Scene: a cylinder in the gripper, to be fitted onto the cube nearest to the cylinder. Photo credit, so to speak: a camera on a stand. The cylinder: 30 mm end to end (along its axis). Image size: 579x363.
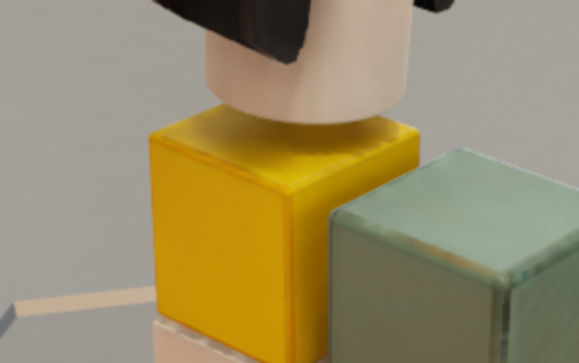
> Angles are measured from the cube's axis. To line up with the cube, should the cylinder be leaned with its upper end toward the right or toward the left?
Its upper end should be leaned toward the left.

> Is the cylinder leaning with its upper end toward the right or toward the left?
Its upper end is leaning toward the right.

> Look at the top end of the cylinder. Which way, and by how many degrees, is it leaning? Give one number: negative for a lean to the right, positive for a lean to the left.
-3°

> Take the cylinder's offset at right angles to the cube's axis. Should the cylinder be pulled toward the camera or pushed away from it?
pulled

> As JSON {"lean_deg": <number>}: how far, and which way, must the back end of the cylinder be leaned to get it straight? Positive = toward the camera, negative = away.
{"lean_deg": -2}

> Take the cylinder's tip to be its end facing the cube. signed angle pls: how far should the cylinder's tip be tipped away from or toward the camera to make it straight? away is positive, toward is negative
-2°

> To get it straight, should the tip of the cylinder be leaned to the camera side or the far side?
Lean it 2° to the camera side.

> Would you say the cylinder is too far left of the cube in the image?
No

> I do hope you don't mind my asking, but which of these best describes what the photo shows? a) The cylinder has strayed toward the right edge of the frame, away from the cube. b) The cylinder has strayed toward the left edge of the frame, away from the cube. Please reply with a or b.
a
